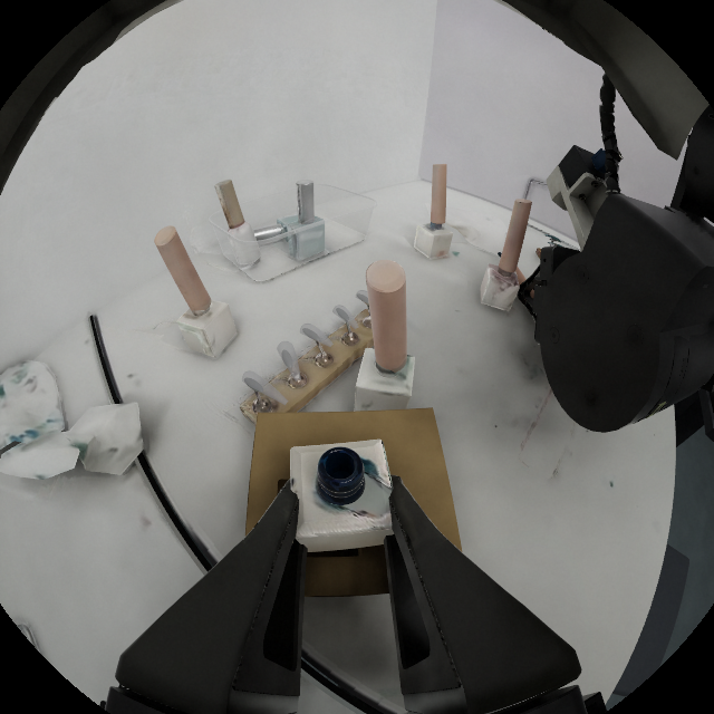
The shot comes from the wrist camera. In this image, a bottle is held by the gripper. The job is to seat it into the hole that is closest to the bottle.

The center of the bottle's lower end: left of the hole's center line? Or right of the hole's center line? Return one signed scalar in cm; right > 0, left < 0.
0.95

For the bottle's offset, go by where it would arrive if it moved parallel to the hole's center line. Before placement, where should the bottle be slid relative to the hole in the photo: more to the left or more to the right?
It should be slid more to the left.

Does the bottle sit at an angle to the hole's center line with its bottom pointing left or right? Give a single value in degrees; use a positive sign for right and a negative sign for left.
1

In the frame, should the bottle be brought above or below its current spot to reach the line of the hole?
Below

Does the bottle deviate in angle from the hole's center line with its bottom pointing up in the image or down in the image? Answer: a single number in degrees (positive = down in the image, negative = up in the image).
5

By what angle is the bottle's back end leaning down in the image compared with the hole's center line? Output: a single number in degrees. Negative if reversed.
-5

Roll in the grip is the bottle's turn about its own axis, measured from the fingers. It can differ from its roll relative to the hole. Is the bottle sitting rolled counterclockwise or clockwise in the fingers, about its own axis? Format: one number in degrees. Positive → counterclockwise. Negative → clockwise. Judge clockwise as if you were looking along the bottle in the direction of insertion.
6

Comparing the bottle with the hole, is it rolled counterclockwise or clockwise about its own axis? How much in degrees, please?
4 degrees counterclockwise

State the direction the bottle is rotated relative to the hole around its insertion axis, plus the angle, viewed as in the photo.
counterclockwise, 4°

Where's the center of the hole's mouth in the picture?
(317, 517)

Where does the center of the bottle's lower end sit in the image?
(343, 511)

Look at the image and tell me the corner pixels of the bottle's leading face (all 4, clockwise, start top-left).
(301, 479), (376, 472), (390, 543), (305, 552)

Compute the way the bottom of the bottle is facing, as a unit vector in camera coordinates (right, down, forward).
[-0.02, 0.73, 0.69]

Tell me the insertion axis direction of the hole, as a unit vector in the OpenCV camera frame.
[-0.04, 0.67, 0.74]

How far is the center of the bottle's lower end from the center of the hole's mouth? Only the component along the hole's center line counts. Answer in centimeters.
Can't tell exactly from nearly end-on: roughly 0.00 to 0.50 cm. A side view would help.

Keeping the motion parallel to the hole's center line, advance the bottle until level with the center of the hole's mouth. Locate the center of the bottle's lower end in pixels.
(343, 512)

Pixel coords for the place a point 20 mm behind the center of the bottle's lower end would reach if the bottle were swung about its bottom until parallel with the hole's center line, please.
(343, 498)
